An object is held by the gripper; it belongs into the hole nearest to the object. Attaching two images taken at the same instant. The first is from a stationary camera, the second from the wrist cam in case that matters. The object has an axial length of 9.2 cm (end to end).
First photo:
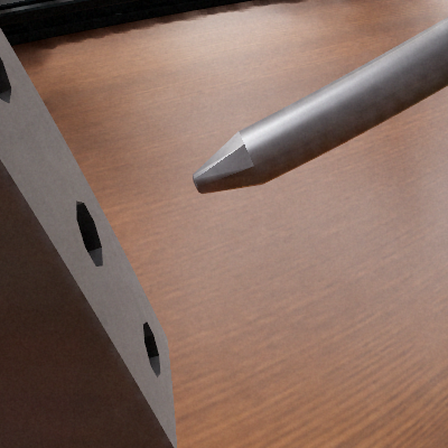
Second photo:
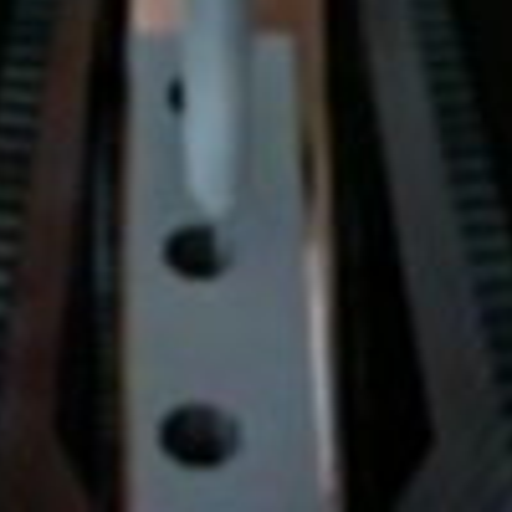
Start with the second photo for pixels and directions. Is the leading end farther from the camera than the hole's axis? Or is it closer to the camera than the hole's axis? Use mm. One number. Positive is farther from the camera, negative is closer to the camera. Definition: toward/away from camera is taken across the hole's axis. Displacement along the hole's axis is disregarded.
-3.5
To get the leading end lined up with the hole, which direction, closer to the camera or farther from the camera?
farther
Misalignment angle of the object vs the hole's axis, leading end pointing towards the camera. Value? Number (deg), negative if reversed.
-6
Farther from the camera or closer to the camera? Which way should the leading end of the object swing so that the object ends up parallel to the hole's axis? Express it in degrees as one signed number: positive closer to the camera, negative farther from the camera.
6
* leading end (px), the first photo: (195,185)
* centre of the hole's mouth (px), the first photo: (90,233)
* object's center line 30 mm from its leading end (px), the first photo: (410,73)
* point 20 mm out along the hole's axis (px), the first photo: (233,181)
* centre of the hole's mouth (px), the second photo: (199,252)
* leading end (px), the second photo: (218,208)
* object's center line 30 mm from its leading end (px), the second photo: (218,68)
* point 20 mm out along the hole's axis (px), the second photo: (197,162)
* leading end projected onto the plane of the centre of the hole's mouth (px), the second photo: (219,274)
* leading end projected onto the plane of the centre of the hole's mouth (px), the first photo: (79,227)
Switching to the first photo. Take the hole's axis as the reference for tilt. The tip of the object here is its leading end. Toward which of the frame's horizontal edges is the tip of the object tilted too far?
Toward the bottom edge
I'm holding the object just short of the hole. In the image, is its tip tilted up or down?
Down
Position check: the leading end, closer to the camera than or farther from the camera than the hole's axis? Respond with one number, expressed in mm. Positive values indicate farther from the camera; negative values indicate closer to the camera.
-4.1
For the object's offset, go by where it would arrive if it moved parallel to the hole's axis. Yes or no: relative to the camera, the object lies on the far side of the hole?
No
